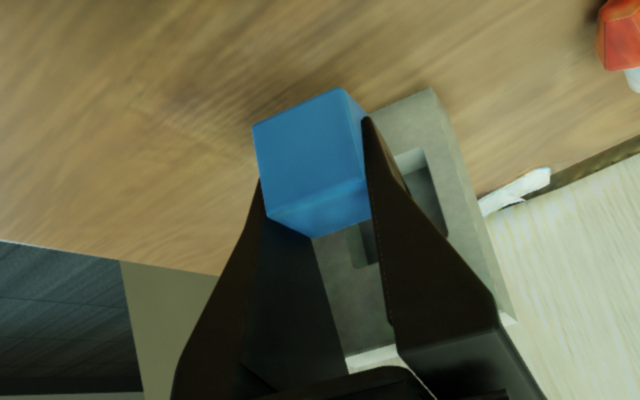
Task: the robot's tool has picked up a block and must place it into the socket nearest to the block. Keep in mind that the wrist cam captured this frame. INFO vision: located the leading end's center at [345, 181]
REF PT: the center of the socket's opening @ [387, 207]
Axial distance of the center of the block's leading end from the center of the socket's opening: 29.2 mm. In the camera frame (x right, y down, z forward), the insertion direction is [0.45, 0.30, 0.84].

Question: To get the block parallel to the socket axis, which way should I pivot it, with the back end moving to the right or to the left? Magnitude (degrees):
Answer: left, 0.6°

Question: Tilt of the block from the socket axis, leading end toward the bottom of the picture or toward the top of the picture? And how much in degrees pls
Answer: up, 1.2°

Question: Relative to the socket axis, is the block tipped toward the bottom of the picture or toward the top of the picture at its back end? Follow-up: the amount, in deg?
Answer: down, 1.2°

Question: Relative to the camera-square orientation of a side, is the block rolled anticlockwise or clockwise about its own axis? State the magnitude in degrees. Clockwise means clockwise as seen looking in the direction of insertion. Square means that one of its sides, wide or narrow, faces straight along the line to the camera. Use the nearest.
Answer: clockwise, 34.6°

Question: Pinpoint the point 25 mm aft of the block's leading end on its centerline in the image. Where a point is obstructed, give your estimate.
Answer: [309, 153]

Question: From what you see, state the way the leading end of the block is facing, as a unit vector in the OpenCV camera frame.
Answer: [0.44, 0.28, 0.85]

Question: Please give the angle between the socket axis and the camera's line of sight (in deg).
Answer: 27.0°

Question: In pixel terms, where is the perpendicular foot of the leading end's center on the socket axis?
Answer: [355, 180]

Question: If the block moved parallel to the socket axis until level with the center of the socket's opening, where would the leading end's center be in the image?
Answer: [378, 208]
